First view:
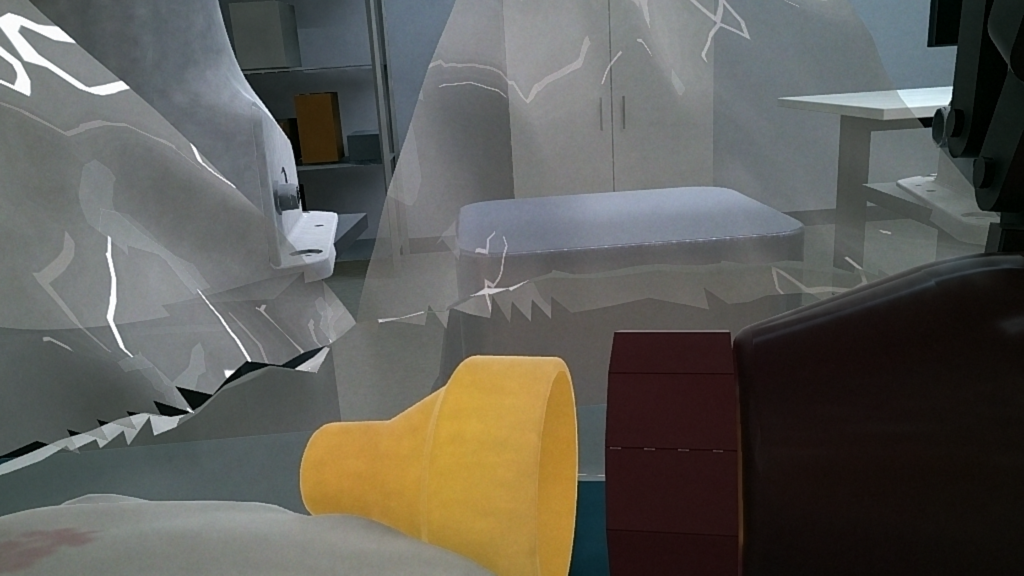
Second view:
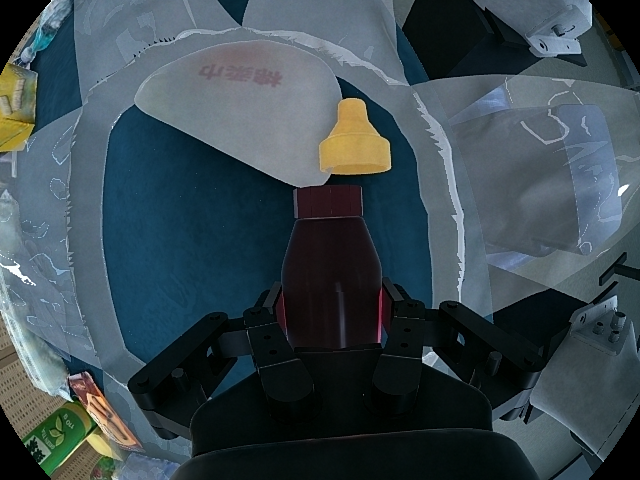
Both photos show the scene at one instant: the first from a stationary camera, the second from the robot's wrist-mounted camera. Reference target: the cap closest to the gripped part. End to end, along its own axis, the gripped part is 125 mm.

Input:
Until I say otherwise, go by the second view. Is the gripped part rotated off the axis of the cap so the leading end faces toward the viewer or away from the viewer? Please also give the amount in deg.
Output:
1° away

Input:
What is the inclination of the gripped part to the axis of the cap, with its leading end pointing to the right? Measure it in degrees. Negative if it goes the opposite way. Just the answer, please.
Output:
-1

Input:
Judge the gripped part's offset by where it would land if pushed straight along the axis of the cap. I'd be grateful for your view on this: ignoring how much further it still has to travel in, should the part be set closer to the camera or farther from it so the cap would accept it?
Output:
farther
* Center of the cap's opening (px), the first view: (559, 484)
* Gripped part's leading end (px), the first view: (618, 459)
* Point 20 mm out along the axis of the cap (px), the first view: (679, 491)
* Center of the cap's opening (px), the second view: (355, 169)
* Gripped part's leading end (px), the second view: (327, 188)
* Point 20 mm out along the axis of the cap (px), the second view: (357, 202)
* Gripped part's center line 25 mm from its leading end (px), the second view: (329, 234)
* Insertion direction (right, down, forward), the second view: [-0.04, -0.99, -0.13]
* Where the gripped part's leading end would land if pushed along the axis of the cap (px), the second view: (326, 166)
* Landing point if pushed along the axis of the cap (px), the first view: (534, 455)

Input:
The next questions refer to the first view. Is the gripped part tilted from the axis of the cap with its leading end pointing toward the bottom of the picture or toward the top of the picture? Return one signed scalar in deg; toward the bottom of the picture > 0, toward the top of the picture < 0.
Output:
1
